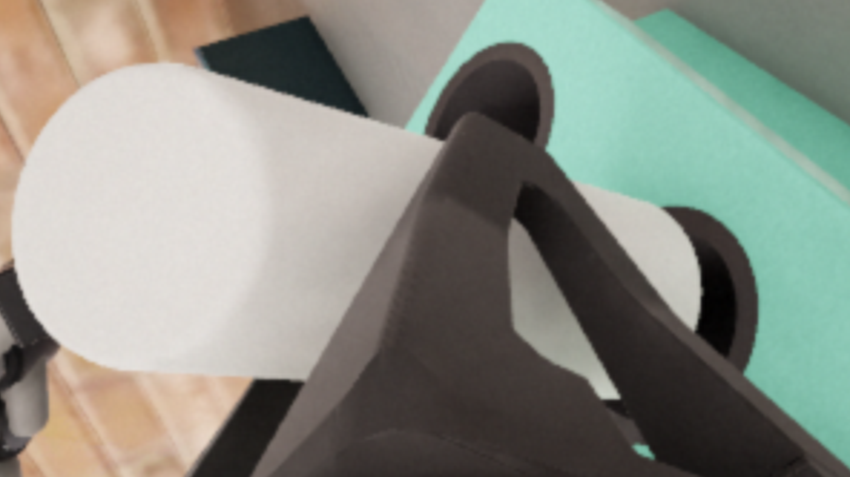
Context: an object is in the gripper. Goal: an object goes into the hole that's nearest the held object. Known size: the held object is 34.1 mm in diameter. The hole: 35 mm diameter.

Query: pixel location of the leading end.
(622,299)
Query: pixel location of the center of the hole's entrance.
(651,322)
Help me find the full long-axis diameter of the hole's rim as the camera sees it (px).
197 px
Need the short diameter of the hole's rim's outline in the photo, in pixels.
154 px
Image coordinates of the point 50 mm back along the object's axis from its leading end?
(383,257)
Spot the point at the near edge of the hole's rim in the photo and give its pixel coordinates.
(730,349)
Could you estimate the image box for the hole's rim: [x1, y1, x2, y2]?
[577, 227, 736, 420]
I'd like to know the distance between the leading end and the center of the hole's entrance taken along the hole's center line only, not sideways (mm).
9.0 mm
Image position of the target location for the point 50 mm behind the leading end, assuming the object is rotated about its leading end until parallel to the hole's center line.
(392,221)
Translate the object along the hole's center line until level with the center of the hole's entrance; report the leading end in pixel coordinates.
(654,309)
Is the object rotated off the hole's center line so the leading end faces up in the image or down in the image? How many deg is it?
Up, 6 deg
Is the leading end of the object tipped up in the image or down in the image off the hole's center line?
Up
